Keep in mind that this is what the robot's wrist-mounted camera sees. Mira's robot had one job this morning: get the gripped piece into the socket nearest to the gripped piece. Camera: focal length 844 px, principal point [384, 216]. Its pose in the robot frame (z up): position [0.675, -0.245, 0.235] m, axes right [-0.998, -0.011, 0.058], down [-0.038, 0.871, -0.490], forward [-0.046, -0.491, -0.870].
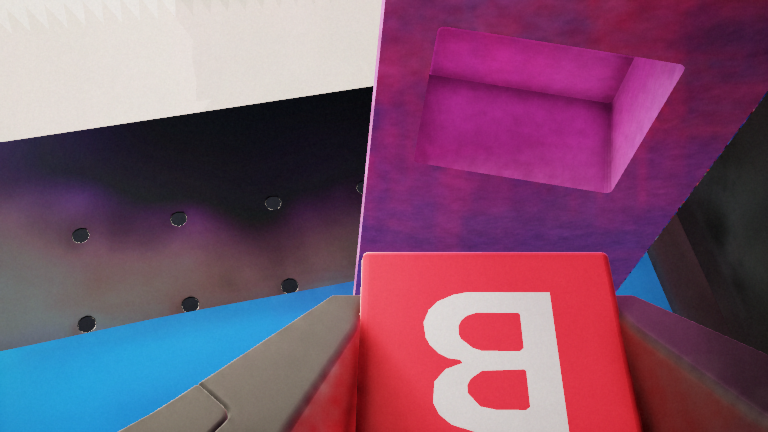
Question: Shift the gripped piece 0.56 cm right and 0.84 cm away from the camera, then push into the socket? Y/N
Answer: No. That move goes the wrong way. Tilt the gripped piece's back end 8° left and 10° away from the camera, pivoting on its leading end. Roll it 6° clockwise, as seen from its back end. Shift the gripped piece 0.56 cm right and 0.84 cm toward the camera. Then slide it straight in.
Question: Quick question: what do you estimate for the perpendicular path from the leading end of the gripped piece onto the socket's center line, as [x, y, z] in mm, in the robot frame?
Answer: [-4.3, 0.6, 9.1]
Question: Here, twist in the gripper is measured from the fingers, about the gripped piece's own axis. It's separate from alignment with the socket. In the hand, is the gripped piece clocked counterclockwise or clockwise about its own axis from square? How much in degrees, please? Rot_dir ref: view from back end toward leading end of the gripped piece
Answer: 0°
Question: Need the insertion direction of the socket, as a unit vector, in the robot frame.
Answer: [-0.13, -0.99, 0.00]
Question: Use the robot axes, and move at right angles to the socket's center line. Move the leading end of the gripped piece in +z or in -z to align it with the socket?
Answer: +z
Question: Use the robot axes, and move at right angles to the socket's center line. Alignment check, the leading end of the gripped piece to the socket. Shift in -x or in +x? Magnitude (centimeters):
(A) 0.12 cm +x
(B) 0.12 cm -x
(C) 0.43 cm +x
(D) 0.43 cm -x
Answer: D
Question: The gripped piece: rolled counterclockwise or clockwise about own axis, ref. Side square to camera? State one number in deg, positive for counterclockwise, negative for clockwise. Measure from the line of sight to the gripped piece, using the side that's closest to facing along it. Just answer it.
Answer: -6
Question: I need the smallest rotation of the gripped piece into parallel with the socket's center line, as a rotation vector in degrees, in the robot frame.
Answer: [-11, 1, -7]
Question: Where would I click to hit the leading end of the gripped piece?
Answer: [476, 317]
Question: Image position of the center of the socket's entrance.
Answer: [534, 119]
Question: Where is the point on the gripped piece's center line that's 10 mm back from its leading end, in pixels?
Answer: [481, 383]
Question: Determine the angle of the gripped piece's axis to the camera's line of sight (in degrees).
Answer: 56
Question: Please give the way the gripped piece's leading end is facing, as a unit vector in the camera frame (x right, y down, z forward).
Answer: [0.01, -0.76, 0.65]
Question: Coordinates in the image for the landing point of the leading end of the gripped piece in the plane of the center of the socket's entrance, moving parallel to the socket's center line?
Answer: [492, 150]
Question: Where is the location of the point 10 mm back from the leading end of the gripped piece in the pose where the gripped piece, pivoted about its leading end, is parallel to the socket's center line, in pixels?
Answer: [469, 389]
